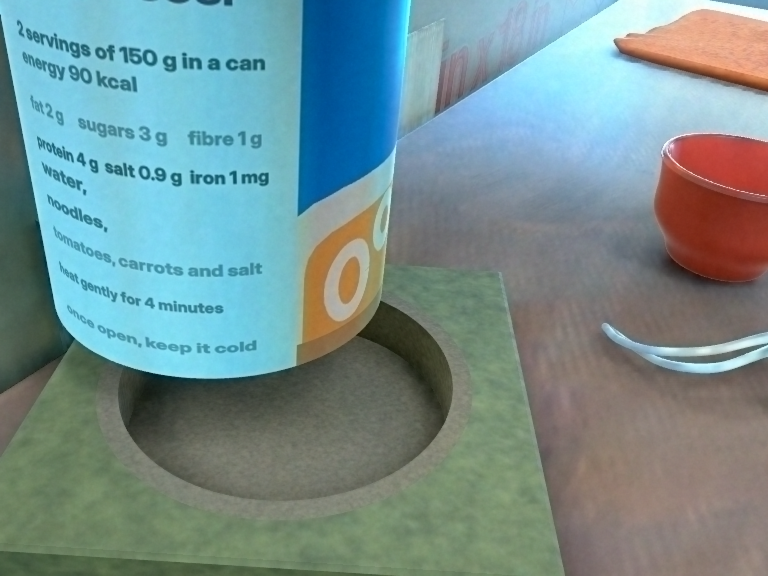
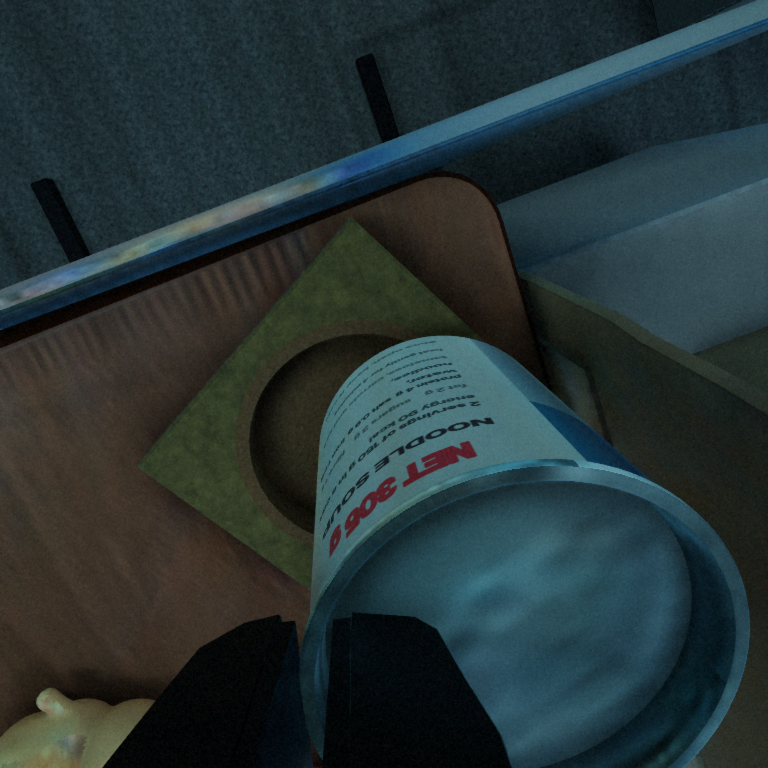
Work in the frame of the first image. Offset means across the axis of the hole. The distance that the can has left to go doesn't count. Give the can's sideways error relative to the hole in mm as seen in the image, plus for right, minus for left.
-12 mm

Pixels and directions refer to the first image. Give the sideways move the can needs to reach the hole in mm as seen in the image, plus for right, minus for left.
+12 mm

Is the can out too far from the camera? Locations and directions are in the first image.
Yes
